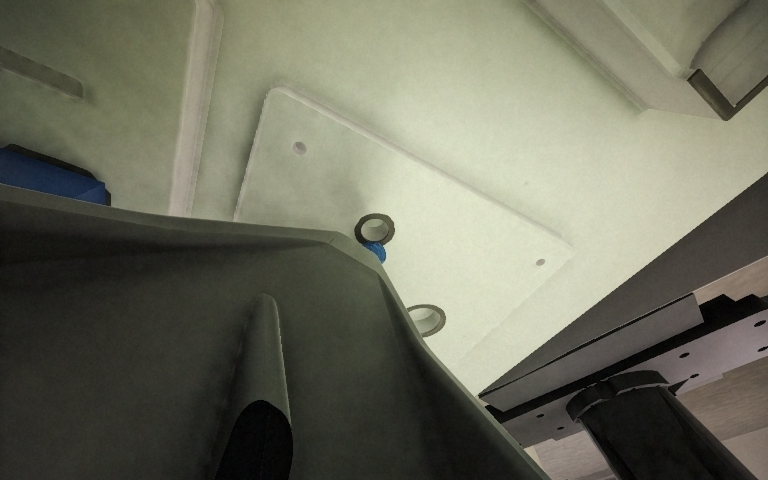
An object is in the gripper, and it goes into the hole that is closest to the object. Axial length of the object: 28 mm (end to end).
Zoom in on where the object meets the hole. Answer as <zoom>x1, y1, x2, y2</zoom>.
<zoom>320, 190, 420, 290</zoom>
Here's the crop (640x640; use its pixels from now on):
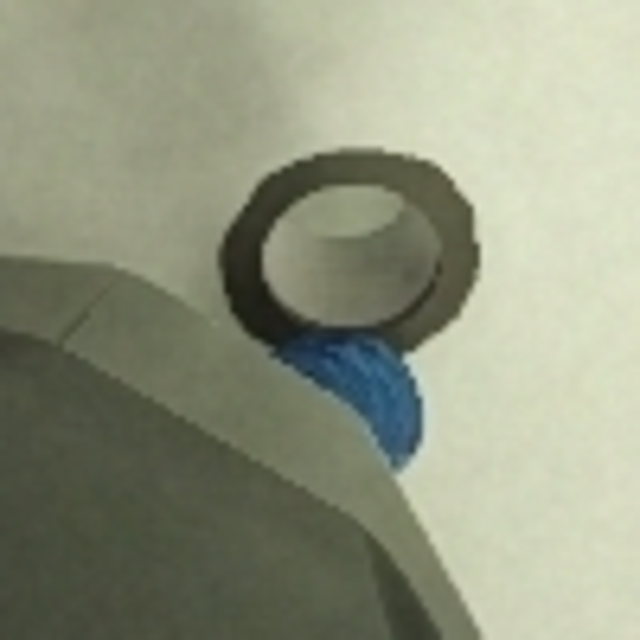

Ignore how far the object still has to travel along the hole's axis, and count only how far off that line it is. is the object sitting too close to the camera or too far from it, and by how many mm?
too far from the camera, 6 mm

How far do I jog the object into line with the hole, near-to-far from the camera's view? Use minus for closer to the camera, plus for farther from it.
-6 mm

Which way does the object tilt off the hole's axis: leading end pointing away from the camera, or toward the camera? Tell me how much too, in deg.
Away, 26°

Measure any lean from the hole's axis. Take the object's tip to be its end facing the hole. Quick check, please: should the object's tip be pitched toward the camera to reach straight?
Yes

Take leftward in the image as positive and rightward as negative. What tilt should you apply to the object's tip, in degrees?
20°

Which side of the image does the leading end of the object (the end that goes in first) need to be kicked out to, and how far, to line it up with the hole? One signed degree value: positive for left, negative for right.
20°

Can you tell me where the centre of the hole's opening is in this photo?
x=352, y=263

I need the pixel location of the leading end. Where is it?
x=342, y=411

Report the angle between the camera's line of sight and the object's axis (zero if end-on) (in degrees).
23°

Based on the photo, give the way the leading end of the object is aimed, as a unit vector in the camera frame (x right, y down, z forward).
[0.29, -0.16, 0.94]

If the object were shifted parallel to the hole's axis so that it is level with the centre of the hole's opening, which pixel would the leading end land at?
x=338, y=358
